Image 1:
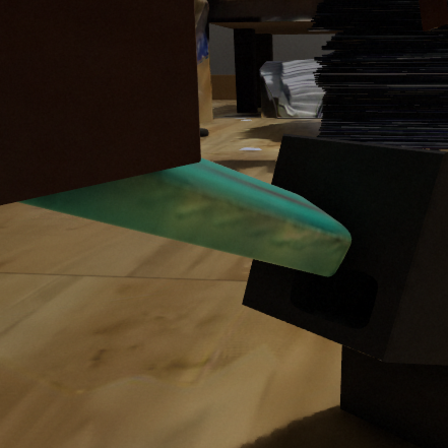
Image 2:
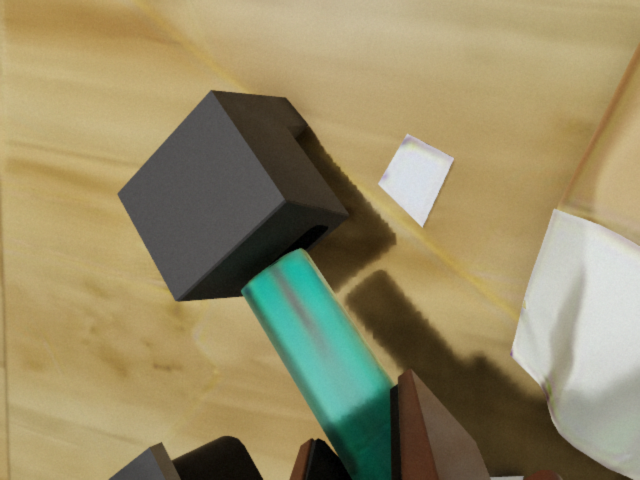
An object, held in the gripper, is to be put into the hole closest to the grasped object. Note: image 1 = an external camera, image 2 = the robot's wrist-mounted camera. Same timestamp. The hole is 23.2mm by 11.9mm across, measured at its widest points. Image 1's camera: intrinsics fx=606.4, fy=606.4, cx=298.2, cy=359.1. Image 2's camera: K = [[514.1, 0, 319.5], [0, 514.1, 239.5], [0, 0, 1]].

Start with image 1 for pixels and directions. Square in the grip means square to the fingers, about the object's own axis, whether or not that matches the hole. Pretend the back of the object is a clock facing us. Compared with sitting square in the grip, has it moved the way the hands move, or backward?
It has moved the way the hands move, 12°.

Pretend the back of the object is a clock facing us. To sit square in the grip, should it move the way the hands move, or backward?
It should move backward, 12°.

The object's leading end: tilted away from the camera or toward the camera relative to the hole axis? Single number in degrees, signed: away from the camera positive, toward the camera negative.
1

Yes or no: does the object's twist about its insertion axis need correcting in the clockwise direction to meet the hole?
No

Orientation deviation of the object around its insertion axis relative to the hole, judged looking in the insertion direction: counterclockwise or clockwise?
clockwise

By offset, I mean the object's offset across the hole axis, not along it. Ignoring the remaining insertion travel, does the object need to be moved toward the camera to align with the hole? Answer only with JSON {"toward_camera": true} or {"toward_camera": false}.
{"toward_camera": true}
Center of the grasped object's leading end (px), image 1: (313, 235)
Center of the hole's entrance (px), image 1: (331, 292)
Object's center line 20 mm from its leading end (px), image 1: (245, 213)
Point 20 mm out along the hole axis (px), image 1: (264, 280)
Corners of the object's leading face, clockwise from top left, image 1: (295, 190), (359, 236), (333, 282), (273, 234)
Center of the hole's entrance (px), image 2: (297, 248)
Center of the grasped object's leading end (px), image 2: (272, 267)
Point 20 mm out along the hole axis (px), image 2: (331, 300)
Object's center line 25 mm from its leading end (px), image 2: (315, 337)
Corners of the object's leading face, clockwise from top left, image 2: (236, 285), (296, 242), (305, 251), (249, 291)
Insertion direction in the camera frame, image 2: [-0.54, -0.78, 0.32]
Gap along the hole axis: 3.2 mm
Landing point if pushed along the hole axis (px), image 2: (266, 259)
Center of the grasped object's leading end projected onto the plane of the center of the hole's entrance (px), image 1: (323, 238)

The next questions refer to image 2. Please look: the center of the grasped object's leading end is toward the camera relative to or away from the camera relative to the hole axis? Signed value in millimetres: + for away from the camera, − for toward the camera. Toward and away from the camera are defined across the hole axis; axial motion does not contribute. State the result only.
-7.1
